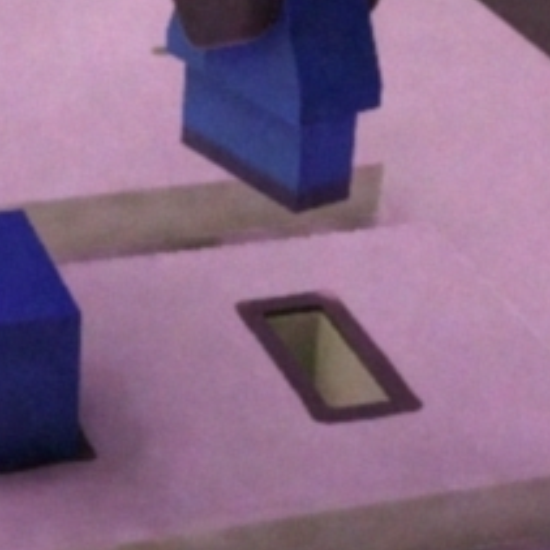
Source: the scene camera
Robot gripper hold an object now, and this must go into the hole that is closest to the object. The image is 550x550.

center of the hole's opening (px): [325, 353]
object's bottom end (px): [262, 169]
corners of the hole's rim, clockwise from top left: [259, 311], [322, 303], [396, 399], [329, 409]
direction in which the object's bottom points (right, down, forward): [-0.02, 0.91, 0.41]
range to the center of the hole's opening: 20.7 cm
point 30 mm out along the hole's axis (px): [354, 101]
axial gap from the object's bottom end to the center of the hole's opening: 26.5 mm
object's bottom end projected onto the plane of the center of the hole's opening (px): [241, 397]

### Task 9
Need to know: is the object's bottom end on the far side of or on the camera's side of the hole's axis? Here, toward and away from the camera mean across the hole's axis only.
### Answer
camera's side

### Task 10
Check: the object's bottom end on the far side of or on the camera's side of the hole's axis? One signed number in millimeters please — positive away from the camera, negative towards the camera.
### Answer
-10.2

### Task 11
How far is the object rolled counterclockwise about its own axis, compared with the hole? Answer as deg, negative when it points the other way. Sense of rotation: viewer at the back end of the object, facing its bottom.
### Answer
16

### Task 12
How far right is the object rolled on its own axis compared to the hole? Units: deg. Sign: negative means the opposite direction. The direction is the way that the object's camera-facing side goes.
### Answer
16

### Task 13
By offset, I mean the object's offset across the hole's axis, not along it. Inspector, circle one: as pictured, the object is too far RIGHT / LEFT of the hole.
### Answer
Left

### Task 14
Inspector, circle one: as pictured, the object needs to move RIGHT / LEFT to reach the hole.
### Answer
Right
